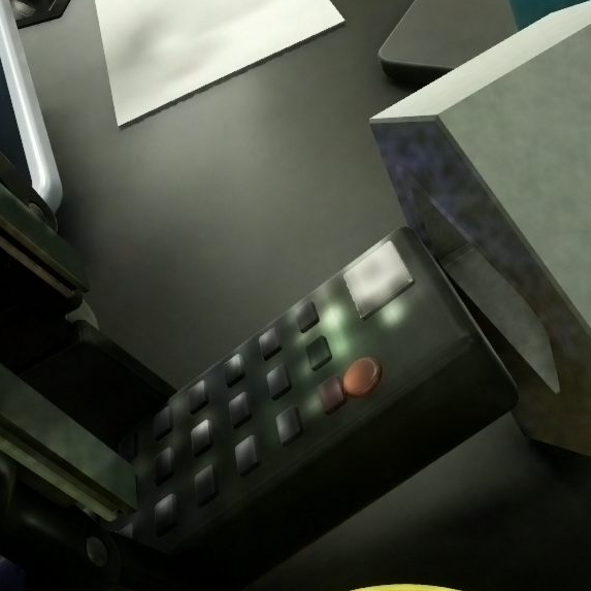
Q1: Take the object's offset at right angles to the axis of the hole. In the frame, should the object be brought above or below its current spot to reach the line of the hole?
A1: Above

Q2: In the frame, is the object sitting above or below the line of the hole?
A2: Below

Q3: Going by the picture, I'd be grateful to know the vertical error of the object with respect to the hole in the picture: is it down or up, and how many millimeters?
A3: Down, 0.9 mm

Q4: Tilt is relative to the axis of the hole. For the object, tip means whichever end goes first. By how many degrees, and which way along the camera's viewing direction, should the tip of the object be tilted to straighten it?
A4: 14° away from the camera

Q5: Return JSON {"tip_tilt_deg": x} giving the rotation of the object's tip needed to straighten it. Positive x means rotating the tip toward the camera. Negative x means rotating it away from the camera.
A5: {"tip_tilt_deg": -14}

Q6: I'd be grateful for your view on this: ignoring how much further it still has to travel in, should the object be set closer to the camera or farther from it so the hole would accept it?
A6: closer

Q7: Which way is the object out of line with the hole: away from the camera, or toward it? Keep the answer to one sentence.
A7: It is out of line away from the camera.

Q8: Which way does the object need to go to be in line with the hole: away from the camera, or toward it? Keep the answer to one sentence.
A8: It needs to go toward the camera.

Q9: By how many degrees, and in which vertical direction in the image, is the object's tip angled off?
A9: 2° up
